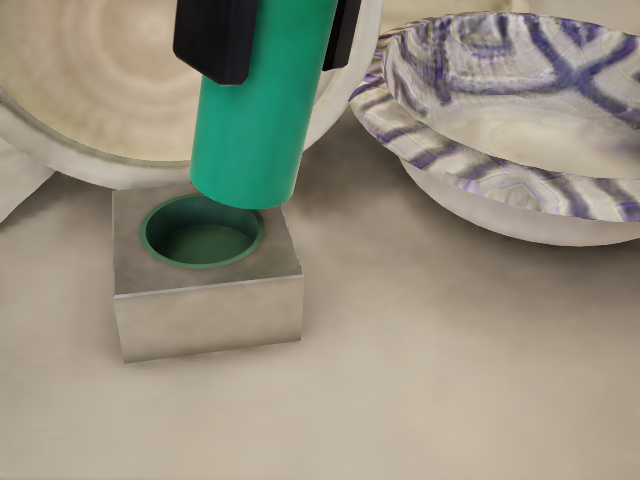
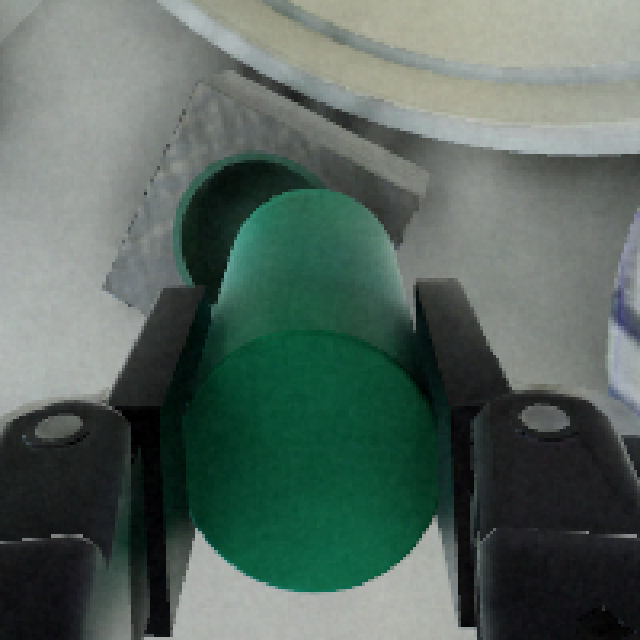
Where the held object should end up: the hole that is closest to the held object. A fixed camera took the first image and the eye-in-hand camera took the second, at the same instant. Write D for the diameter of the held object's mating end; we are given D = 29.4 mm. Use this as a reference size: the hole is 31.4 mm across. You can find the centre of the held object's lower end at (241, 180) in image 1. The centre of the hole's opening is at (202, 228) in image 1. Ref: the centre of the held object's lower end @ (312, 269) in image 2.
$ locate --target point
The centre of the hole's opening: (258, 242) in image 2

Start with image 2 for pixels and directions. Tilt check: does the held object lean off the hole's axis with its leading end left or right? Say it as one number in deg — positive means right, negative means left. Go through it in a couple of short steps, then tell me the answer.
Leading end at (312, 269)
50 mm back along its center line: (311, 419)
If it were straight, that would be at (241, 392)
The difference has a component of 68.8 px right
At about 8.19 px/mm, that's 68.8 / 8.19 = 8.4 mm
Its tail end leans asin(8.4 / 50) = 10° that way, so its leading end points left
So: -10
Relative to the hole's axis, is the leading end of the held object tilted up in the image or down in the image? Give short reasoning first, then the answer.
Leading end at (312, 269)
50 mm back along its center line: (311, 419)
If it were straight, that would be at (241, 392)
The difference has a component of 23.0 px down in the image
At about 8.43 px/mm, that's 23.0 / 8.43 = 2.7 mm
Its tail end leans asin(2.7 / 50) = 3° that way, so its leading end points up in the image
So: Up
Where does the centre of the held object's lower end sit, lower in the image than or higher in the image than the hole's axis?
Lower
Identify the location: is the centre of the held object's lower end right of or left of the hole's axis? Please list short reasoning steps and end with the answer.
Leading end at (312, 269), hole at (258, 242)
Gap along the axis ≈ 11.8 mm
Pushed straight in, it lands at (323, 251)
Its miss has a component of 65.3 px right
Scale that way ≈ 5.13 px/mm
Offset = 65.3 / 5.13 = 12.7 mm
So: Right
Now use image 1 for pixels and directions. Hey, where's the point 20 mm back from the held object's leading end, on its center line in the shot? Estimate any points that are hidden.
(253, 116)
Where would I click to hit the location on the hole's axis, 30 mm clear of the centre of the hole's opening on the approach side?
(197, 134)
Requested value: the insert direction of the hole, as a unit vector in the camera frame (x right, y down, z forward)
[-0.06, 0.78, 0.62]
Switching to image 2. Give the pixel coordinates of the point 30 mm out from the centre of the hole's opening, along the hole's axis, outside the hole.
(214, 292)
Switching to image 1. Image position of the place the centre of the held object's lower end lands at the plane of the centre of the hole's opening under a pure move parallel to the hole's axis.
(242, 214)
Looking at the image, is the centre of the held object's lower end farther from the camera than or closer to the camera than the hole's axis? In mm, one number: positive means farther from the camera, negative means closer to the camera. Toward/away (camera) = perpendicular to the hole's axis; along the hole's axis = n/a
5.8
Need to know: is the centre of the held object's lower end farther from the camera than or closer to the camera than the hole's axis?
Farther
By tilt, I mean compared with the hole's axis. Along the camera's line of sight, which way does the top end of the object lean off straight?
Away from the camera
